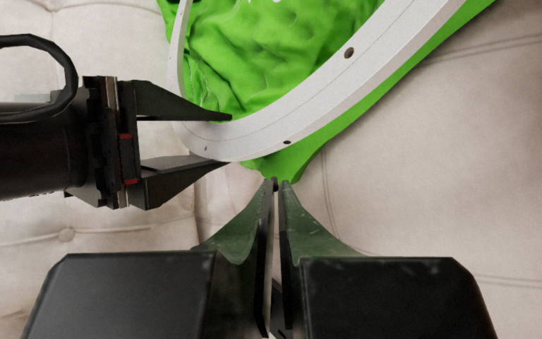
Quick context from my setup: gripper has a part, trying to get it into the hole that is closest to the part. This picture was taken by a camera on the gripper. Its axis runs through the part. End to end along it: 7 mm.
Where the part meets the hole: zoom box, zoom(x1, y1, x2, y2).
zoom(220, 110, 320, 210)
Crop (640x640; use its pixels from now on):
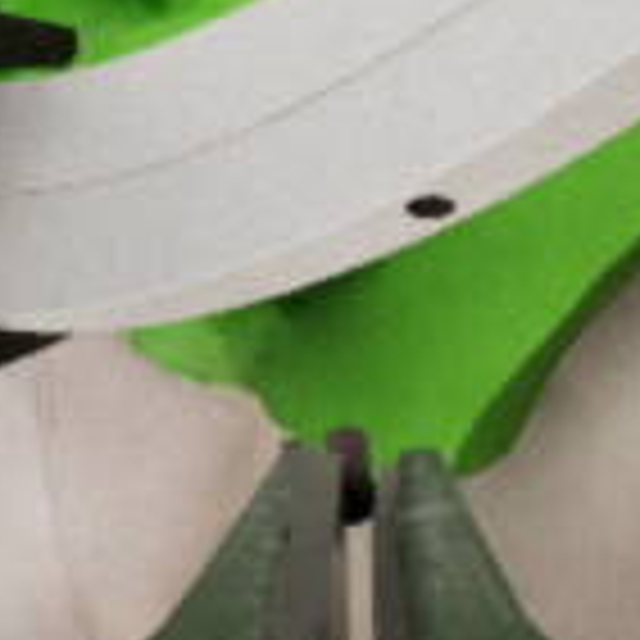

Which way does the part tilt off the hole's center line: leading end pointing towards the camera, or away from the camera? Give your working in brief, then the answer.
If it were straight, the part would be seen about 70° from end-on
It's seen about 44° from end-on
Its tail end leans 70 - 44 = 26° towards the camera, so its leading end points away from the camera
So: Away

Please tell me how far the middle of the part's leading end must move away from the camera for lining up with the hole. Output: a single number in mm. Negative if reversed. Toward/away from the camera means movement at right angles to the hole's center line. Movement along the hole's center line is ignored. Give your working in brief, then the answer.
Leading end at (345,445), hole at (430,207)
Gap along the axis ≈ 22.7 mm
Pushed straight in, it lands at (340,192)
Its miss has a component of 17.8 px towards the camera
Scale that way ≈ 5.32 px/mm
Offset = 17.8 / 5.32 = 3.3 mm
So: 3.3

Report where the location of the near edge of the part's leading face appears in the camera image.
(343,426)

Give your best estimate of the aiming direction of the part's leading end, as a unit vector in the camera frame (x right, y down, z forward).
[-0.04, -0.67, 0.74]

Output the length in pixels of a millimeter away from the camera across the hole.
5.2
